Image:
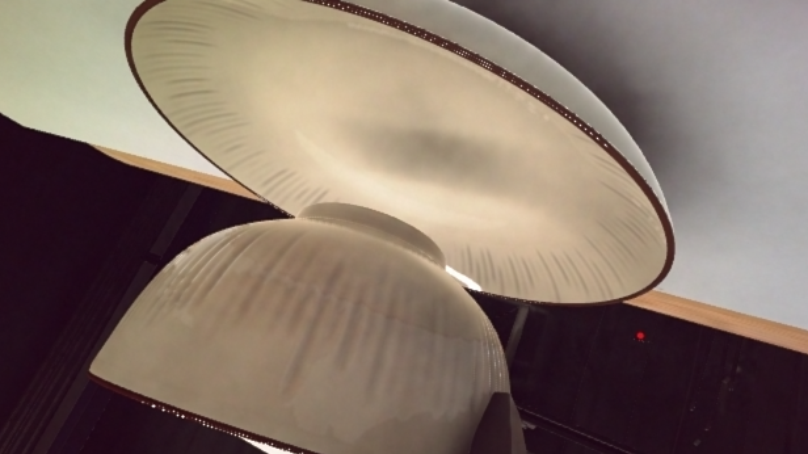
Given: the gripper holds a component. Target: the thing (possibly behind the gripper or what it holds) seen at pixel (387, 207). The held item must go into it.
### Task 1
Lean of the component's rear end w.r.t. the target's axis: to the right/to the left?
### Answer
Right
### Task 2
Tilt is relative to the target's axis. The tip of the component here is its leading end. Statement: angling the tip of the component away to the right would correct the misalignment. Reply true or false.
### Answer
true
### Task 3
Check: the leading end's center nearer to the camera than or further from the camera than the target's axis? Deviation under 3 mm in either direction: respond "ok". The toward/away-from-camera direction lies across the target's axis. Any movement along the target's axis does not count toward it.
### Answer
ok
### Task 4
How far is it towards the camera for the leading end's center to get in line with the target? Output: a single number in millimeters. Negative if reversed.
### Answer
1
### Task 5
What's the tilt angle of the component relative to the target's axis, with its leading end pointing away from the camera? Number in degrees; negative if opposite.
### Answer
7.7
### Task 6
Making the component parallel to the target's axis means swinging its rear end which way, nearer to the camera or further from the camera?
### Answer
Further
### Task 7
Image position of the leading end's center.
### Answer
(372, 242)
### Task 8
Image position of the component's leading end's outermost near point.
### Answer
(384, 211)
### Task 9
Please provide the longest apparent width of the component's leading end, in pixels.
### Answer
157 px
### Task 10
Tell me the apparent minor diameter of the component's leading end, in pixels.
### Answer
57 px
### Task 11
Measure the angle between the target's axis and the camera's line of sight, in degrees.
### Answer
71.5°
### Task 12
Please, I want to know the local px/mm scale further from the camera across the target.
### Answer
0.9
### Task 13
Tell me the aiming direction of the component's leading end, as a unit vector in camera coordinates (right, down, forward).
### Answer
[0.27, -0.87, 0.40]
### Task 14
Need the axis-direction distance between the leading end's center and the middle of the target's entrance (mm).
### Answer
14 mm
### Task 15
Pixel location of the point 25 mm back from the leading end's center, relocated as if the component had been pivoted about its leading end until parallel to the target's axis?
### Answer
(343, 308)
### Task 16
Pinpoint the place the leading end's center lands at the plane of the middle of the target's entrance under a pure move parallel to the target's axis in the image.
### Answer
(387, 208)
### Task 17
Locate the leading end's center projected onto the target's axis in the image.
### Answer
(372, 242)
